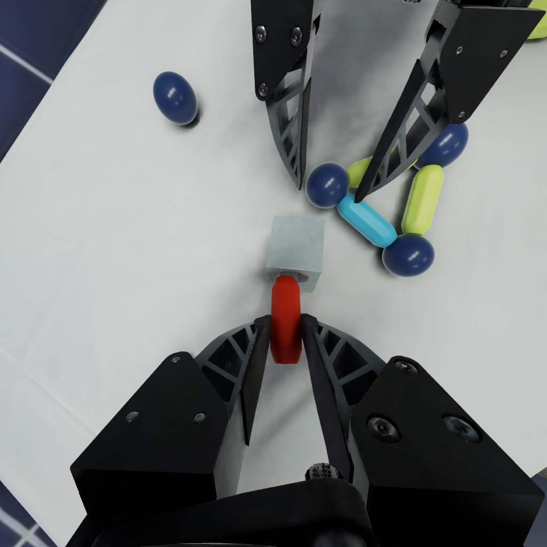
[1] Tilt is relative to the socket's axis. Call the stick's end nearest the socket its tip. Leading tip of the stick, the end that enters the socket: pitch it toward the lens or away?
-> Toward the lens

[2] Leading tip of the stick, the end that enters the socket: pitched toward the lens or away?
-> Away

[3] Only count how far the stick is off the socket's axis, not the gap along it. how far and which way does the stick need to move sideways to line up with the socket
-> 4 mm right

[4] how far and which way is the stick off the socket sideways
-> 4 mm left

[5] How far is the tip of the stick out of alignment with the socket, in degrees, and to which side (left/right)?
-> 7 degrees, left

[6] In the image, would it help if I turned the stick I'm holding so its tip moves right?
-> Yes

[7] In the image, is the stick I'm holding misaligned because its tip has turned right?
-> No
